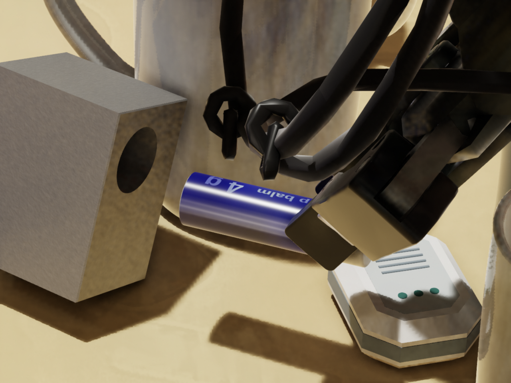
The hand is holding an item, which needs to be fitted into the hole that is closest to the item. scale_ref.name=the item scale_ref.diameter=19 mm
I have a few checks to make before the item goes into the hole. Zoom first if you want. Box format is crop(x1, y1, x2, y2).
crop(80, 20, 370, 310)
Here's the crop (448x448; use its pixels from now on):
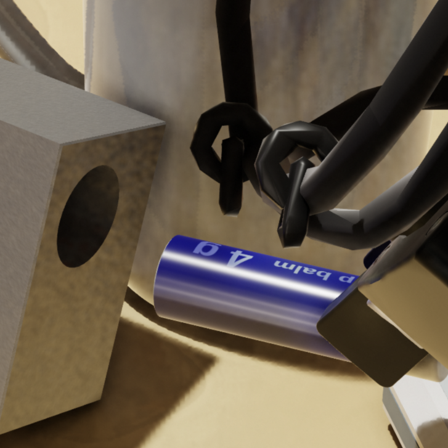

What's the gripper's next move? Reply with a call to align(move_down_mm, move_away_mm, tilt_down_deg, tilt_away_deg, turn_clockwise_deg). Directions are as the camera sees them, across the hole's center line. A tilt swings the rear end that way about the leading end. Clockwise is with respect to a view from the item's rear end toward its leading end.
align(-5.5, 0.5, 9, -7, 0)
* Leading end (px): (168, 275)
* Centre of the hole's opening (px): (88, 216)
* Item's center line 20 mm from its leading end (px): (250, 294)
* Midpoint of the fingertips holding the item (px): (378, 317)
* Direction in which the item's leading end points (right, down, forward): [-0.93, -0.21, 0.30]
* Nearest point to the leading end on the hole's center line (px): (178, 253)
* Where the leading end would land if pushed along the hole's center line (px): (78, 238)
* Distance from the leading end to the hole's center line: 5.5 mm
